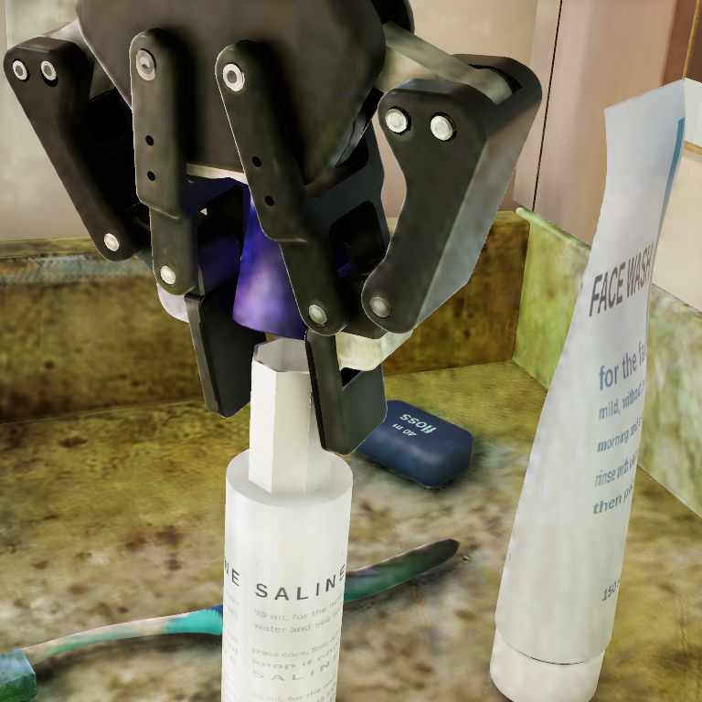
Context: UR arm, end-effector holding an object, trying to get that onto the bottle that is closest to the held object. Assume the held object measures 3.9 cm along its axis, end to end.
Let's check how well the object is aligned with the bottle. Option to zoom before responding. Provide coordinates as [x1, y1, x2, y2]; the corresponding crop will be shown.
[200, 250, 390, 440]
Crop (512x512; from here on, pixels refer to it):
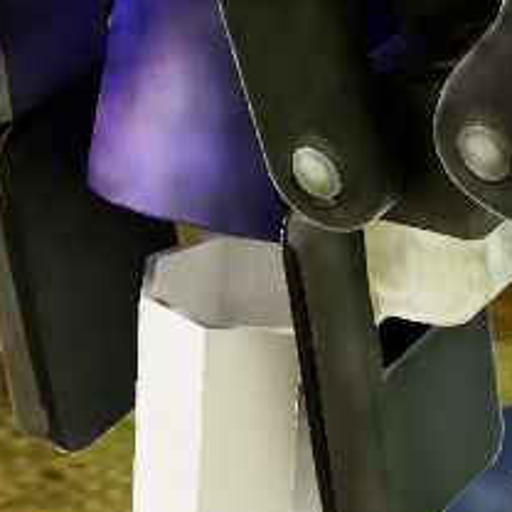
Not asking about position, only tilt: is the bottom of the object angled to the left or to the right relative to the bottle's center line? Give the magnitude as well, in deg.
6 degrees left
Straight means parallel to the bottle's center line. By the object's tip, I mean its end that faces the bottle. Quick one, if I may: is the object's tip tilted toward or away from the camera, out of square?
Toward
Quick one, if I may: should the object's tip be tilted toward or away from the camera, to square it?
Away
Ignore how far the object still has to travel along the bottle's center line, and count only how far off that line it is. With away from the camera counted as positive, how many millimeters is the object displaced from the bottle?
2.2 mm
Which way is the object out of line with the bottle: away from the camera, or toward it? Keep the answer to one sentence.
It is out of line away from the camera.
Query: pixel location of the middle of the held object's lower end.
[265, 210]
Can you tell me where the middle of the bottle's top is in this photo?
[256, 281]
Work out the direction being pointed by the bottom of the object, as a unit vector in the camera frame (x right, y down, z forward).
[-0.17, 0.97, 0.18]
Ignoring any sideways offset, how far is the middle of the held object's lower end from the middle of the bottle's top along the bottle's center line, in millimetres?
6.6 mm
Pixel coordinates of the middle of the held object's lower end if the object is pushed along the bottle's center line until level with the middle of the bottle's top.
[261, 272]
